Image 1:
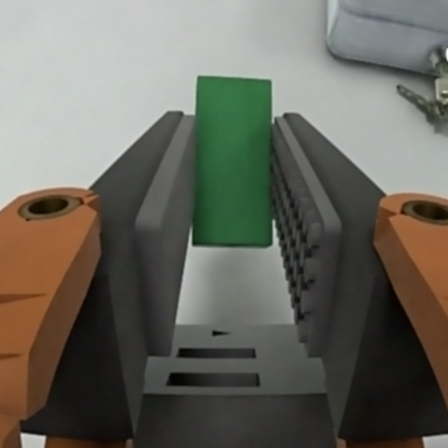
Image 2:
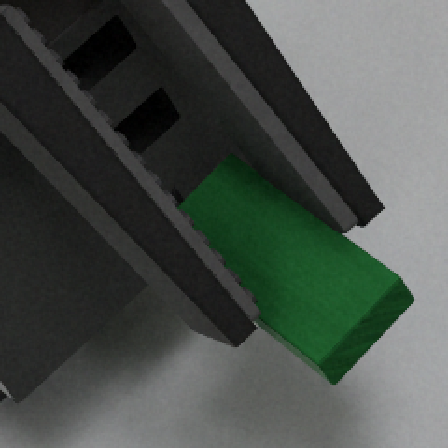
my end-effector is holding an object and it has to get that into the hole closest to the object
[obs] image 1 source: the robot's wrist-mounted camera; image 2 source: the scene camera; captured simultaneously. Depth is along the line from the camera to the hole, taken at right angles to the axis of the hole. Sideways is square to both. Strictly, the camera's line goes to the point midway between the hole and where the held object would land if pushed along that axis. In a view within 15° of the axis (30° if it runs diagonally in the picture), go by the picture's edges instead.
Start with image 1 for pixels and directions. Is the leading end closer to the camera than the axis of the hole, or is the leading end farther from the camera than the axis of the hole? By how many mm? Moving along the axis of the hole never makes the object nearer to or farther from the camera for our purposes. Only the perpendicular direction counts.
0 mm

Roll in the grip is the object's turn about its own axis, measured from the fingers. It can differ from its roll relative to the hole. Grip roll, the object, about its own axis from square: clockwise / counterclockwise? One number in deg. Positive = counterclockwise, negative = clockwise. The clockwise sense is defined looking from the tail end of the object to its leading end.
5

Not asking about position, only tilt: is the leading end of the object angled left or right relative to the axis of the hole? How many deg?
1° left

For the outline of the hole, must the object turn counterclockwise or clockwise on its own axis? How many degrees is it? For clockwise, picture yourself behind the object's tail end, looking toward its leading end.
6° clockwise

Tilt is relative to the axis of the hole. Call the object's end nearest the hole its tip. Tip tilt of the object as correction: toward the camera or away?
As correction, the tip should be tilted 11° away from the camera.

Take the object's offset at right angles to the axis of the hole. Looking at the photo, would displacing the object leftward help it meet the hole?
Yes

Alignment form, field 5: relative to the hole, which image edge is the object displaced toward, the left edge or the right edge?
Right edge
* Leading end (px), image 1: (231, 246)
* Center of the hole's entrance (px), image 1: (216, 353)
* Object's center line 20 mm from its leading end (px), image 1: (232, 165)
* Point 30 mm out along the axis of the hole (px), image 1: (215, 232)
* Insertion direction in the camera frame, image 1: [0.00, 1.00, 0.10]
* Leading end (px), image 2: (199, 202)
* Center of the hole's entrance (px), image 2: (131, 137)
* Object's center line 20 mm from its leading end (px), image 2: (275, 261)
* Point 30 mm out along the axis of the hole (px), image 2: (227, 195)
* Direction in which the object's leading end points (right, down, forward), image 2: [-0.60, -0.47, 0.65]
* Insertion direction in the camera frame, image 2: [-0.53, -0.33, 0.78]
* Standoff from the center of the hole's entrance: 27 mm
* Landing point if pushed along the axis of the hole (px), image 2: (116, 151)
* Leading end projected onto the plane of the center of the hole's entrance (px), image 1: (231, 353)
